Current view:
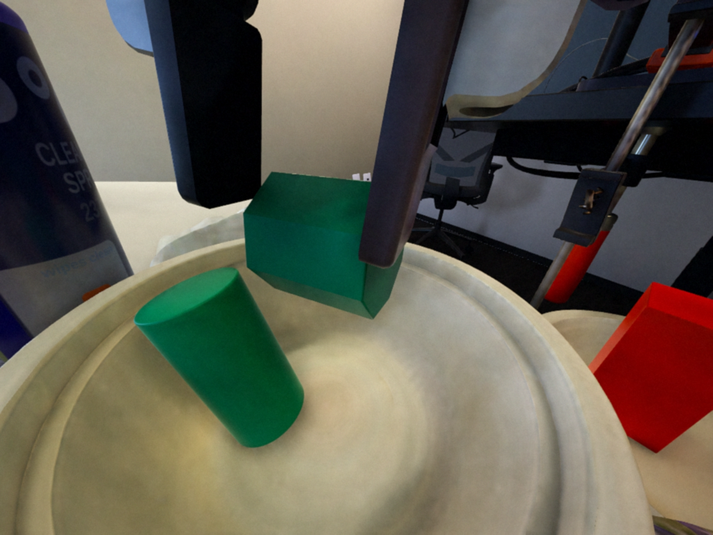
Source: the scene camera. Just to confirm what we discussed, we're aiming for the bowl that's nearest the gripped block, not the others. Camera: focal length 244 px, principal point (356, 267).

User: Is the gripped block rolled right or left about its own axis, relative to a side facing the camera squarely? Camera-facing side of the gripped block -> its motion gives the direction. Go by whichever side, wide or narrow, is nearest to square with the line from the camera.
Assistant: Left

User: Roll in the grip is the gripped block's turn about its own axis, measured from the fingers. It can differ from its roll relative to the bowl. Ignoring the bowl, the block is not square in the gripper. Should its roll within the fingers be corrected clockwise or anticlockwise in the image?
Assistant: Anticlockwise

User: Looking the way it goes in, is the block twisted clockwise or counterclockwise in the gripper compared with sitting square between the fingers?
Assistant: It's twisted clockwise in the gripper.

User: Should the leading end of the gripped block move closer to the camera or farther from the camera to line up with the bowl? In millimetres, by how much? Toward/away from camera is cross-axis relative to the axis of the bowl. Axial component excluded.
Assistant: Closer, 6.4 mm

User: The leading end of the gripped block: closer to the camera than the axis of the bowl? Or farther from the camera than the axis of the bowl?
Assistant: Farther

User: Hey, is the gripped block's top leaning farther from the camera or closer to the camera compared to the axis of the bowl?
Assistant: Farther

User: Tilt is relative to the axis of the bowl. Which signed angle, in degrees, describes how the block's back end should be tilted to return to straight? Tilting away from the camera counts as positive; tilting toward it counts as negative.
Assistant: -8.3°

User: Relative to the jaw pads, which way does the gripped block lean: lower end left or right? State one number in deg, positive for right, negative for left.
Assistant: 7.0

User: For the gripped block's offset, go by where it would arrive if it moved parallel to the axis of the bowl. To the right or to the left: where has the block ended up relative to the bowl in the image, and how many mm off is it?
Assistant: To the right, 2.5 mm

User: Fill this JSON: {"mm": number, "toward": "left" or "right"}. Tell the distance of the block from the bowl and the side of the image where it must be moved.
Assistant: {"mm": 2.5, "toward": "left"}

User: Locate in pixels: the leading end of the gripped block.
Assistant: (331, 293)

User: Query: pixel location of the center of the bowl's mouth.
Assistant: (324, 312)

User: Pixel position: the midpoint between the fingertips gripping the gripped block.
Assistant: (299, 224)

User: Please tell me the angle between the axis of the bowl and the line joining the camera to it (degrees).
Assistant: 50.8°

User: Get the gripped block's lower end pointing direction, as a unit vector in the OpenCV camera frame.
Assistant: [-0.09, 0.93, 0.34]

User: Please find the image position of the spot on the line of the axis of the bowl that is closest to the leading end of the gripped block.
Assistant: (324, 304)

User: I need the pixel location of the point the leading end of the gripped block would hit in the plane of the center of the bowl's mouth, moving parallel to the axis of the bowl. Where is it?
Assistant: (331, 300)

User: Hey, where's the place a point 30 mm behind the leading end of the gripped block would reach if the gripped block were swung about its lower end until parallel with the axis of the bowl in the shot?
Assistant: (332, 210)
